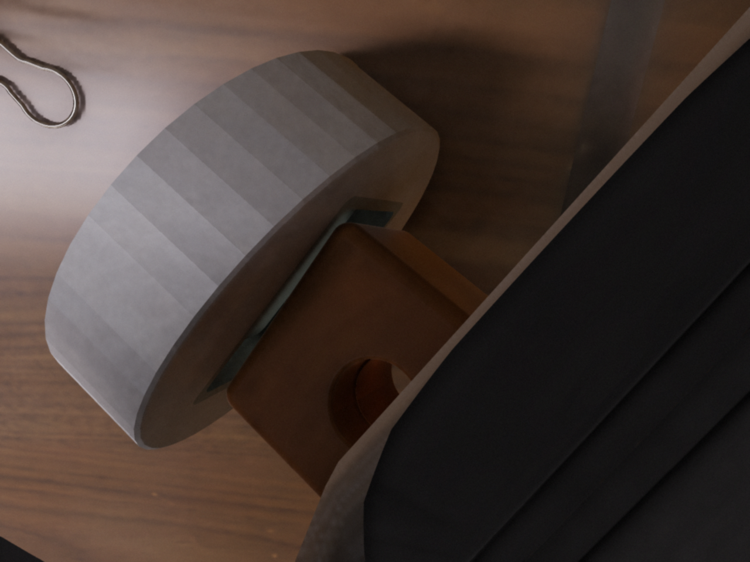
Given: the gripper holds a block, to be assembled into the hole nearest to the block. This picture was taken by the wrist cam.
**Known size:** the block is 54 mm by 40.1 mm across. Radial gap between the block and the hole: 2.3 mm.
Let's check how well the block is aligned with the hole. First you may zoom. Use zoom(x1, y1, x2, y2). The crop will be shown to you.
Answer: zoom(130, 90, 510, 470)
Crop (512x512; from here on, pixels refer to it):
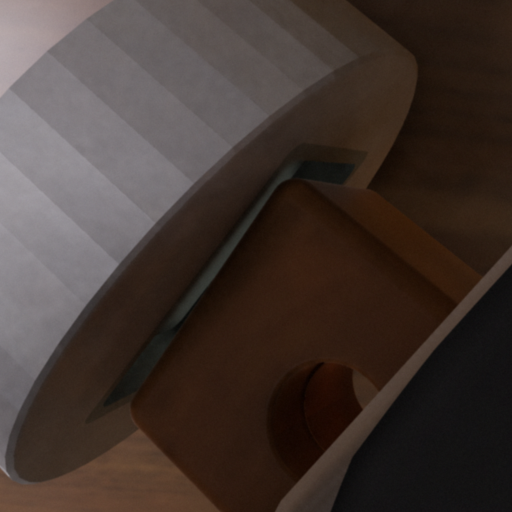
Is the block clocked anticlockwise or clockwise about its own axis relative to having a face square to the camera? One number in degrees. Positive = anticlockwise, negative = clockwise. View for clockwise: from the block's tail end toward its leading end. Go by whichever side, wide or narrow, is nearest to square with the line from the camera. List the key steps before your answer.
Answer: Across its leading end, its midline runs from x=180, y=387 to x=327, y=179
Square to the camera, that would run from x=157, y=390 to x=339, y=189
So it's rolled about 21° anticlockwise
Final answer: 21
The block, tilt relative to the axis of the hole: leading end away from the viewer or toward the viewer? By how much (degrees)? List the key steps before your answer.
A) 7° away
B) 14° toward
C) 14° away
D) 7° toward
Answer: If it were straight, the block would be seen about 78° from end-on
It's seen about 71° from end-on
Its tail end leans 78 - 71 = 7° toward the viewer, so its leading end points away from the viewer
Final answer: A
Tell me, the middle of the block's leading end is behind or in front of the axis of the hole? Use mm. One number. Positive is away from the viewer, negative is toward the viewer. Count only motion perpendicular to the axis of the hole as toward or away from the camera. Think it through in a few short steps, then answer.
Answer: Leading end at x=250, y=288, hole at x=239, y=276
Gap along the axis ≈ 4.3 mm
Pushed straight in, it lands at x=234, y=273
Its miss has a component of 5.5 px toward the viewer
Scale that way ≈ 1.14 px/mm
Offset = 5.5 / 1.14 = 4.8 mm
Final answer: -4.8
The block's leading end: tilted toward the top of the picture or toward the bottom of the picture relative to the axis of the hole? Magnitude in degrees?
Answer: down, 1°
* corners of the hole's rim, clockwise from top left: x=289, y=159, x=358, y=164, x=205, y=355, x=97, y=411
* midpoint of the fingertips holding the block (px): x=468, y=457
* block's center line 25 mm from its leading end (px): x=346, y=374
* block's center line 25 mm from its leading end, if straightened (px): x=346, y=376
